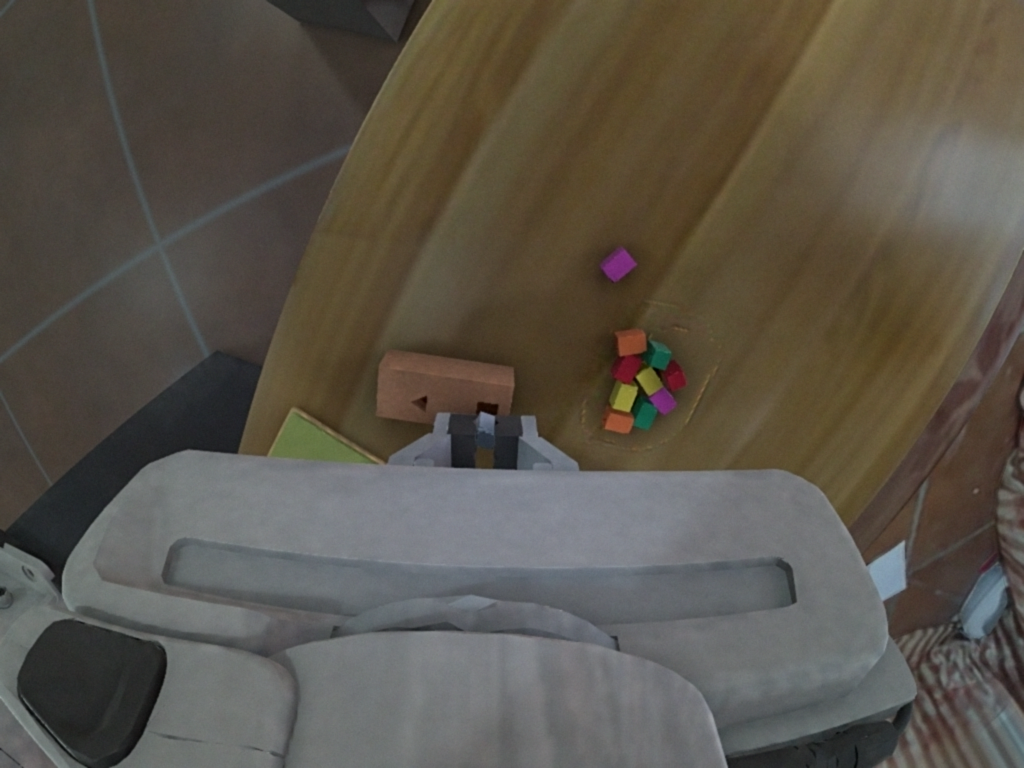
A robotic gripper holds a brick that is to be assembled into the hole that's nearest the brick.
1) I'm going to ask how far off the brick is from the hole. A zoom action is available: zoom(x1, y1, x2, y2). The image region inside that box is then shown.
zoom(420, 370, 520, 470)
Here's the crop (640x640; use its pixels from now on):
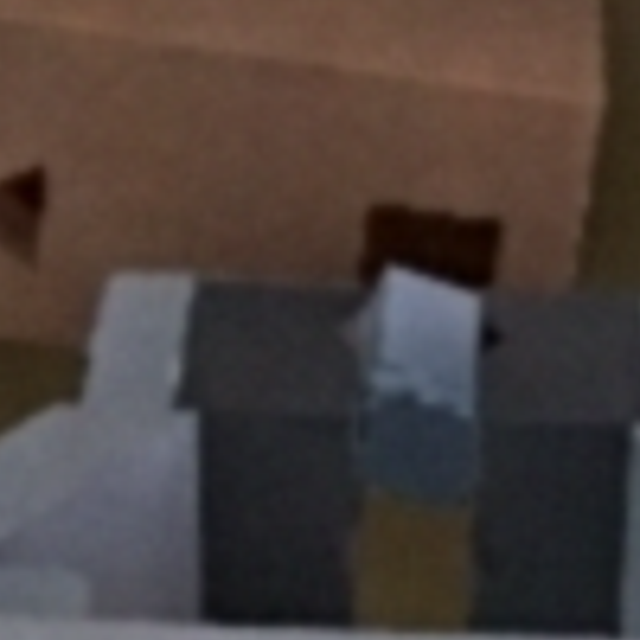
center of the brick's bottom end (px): [426, 333]
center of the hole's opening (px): [429, 275]
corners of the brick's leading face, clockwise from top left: [387, 263], [511, 303], [463, 401], [342, 362]
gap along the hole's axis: 3 mm
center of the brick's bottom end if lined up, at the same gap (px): [428, 298]
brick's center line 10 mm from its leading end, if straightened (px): [421, 416]
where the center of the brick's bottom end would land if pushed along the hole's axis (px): [427, 309]
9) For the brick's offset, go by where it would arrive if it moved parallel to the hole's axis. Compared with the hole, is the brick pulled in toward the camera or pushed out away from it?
Pushed out
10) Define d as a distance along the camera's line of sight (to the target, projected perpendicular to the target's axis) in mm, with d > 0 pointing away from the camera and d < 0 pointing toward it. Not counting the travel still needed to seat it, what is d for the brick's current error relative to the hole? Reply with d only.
2
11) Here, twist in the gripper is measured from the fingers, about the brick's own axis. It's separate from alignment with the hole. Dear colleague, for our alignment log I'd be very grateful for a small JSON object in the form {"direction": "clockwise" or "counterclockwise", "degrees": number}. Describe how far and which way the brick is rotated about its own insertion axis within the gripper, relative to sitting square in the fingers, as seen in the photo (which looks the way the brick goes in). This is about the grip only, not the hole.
{"direction": "clockwise", "degrees": 19}
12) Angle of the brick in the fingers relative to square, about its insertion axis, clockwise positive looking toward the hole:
+19°
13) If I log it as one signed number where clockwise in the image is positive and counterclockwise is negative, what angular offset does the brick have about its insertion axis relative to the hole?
13°
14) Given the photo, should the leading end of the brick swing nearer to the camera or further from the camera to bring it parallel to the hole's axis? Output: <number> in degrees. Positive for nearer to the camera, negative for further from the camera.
-8
